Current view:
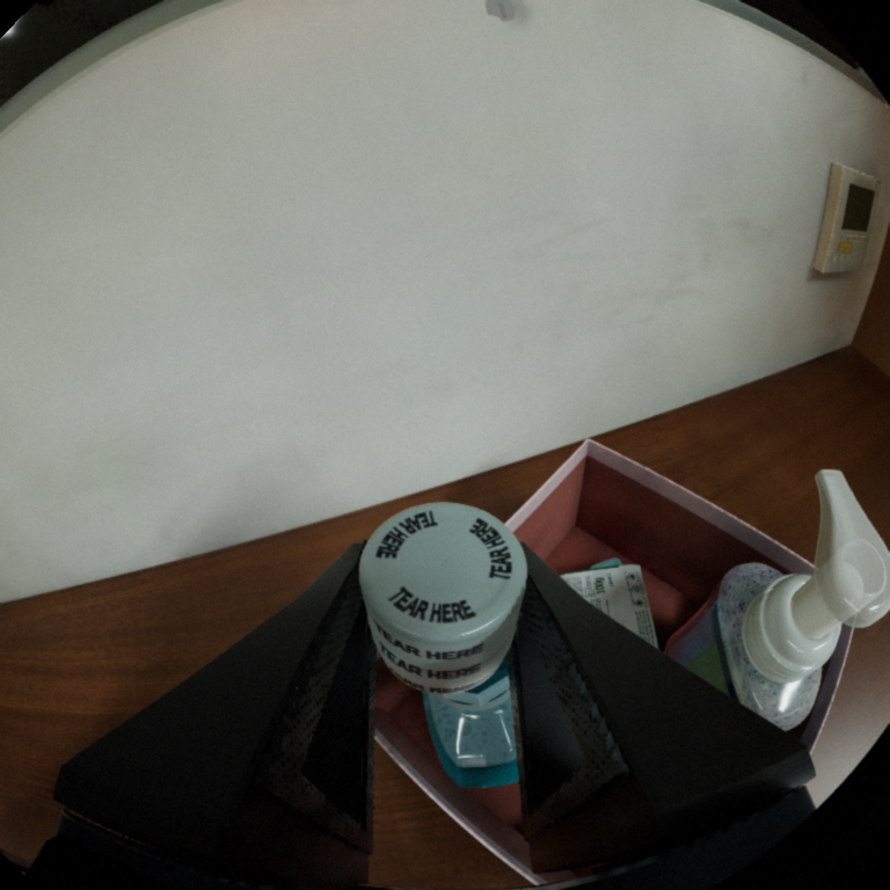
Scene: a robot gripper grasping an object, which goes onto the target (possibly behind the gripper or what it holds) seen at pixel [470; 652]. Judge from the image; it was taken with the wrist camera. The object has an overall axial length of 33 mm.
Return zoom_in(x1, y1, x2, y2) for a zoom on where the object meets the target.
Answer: zoom_in(300, 500, 580, 780)
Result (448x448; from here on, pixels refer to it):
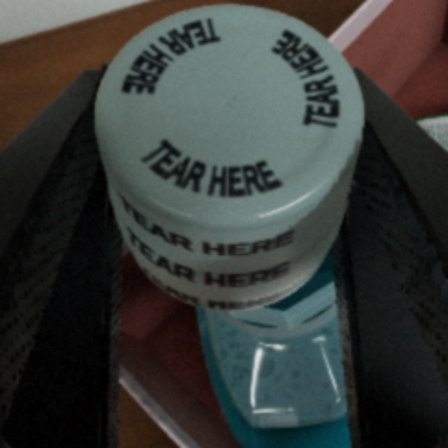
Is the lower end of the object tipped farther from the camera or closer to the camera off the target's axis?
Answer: closer
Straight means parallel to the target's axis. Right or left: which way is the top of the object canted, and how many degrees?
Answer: Right, 10 degrees
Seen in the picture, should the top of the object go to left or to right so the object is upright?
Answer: left
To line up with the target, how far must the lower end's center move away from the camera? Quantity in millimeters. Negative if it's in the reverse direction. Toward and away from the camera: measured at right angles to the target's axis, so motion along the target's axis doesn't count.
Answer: -3.7
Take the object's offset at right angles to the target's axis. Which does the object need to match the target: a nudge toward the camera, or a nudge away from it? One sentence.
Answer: It needs a nudge toward the camera.
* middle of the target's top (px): (273, 243)
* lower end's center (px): (229, 215)
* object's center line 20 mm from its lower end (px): (229, 153)
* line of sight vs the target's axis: 17°
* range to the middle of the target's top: 11.3 cm
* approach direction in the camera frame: [0.14, 0.70, 0.70]
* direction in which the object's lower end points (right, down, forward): [0.00, 0.77, 0.64]
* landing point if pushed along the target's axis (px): (239, 234)
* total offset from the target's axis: 5.9 mm
